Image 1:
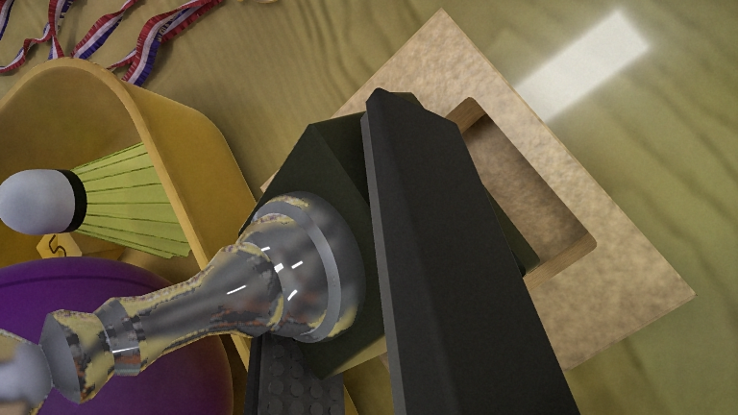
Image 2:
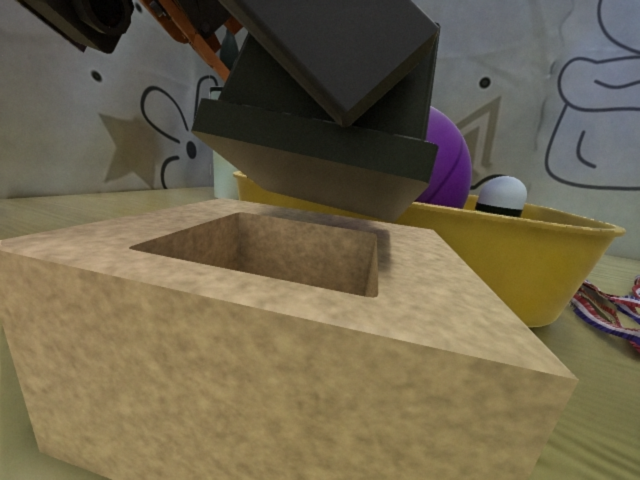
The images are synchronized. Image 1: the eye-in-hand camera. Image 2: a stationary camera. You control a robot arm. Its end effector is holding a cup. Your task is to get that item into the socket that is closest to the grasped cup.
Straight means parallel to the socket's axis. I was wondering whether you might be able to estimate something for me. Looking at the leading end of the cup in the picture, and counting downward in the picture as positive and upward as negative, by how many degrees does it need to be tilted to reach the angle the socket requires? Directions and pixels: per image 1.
+9°

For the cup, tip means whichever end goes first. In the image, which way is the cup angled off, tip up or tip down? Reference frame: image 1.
Tip up

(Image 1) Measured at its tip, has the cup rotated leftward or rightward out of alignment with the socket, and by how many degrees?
Rightward, 19°

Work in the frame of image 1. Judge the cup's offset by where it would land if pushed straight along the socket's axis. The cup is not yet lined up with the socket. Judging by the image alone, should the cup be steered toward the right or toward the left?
Toward the right

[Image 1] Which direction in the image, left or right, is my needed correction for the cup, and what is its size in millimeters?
Right, 10.5 mm
